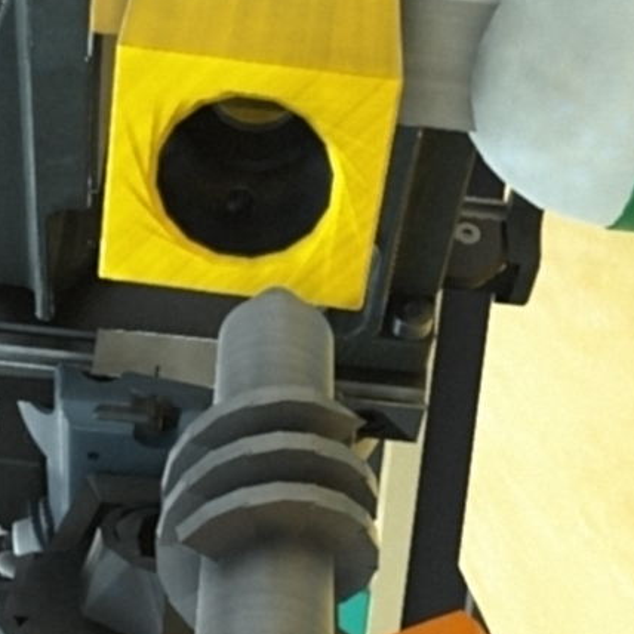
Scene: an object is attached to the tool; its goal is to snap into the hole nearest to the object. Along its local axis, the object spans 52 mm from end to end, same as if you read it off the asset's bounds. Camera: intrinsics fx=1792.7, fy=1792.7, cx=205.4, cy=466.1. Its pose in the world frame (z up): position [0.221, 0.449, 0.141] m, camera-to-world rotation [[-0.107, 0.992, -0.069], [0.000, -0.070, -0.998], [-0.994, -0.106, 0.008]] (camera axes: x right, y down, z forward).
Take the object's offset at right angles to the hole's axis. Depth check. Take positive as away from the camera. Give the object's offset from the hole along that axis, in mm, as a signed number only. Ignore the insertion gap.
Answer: -2

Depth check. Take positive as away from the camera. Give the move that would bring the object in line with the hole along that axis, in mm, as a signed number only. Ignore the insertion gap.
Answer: +2

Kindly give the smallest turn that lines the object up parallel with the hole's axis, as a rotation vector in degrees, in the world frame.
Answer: [1, 0, 4]

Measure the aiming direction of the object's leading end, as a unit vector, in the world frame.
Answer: [-0.71, -0.71, 0.02]

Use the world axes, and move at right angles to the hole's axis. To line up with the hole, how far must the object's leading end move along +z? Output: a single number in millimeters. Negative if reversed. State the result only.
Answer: 3

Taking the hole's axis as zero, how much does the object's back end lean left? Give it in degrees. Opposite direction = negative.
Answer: 0

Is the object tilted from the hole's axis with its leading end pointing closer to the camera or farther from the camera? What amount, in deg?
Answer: Closer, 4°

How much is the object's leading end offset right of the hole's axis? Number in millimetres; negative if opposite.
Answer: 3

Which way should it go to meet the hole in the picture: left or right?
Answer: Left
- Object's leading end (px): (277, 300)
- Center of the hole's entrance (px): (242, 182)
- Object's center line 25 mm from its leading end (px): (266, 578)
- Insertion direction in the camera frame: [0.06, -0.60, 0.80]
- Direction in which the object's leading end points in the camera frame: [0.05, -0.66, 0.75]
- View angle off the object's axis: 36°
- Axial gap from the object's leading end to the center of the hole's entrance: 19 mm
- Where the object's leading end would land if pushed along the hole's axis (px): (284, 162)
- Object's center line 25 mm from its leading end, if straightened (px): (265, 551)
